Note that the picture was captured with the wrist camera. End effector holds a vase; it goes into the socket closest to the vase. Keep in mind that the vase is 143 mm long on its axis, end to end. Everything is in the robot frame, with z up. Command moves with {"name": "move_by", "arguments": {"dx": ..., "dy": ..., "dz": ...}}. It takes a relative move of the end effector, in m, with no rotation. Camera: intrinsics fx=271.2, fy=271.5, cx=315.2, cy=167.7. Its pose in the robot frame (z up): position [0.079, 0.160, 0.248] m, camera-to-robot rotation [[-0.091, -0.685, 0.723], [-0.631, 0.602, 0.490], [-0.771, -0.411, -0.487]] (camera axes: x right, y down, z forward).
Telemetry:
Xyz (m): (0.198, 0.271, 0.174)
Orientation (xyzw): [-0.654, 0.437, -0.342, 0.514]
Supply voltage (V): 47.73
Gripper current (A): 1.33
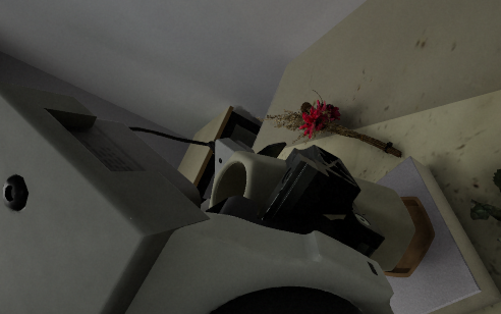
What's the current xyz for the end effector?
(0.198, 0.271, 0.174)
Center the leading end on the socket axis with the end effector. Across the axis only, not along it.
{"name": "move_by", "arguments": {"dx": 0.008, "dy": 0.004, "dz": 0.000}}
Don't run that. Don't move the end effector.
{"name": "move_by", "arguments": {"dx": 0.000, "dy": 0.000, "dz": 0.000}}
